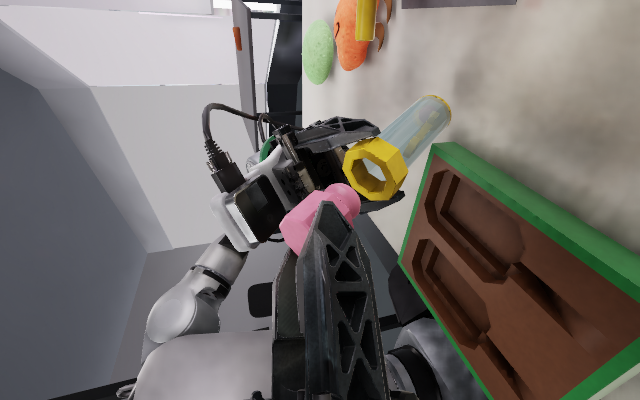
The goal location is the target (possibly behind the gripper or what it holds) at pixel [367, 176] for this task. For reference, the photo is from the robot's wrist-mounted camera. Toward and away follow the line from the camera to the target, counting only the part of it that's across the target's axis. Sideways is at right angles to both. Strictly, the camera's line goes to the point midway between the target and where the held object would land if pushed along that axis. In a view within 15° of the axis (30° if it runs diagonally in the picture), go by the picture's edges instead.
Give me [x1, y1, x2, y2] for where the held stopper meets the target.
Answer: [290, 110, 460, 280]
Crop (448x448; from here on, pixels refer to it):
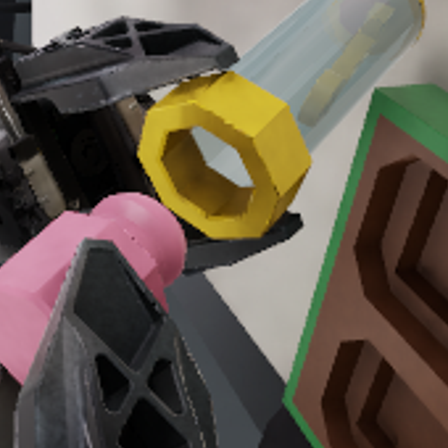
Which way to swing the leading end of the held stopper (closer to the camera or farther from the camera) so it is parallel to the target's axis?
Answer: closer
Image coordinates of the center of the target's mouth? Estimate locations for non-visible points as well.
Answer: x=203, y=175
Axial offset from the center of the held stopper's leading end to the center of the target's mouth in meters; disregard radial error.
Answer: 0.0220 m
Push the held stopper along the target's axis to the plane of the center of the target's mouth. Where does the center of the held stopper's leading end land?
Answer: x=207, y=172
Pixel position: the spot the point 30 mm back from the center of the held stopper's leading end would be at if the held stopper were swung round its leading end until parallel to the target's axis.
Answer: x=50, y=325
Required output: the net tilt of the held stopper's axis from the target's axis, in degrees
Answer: 6°
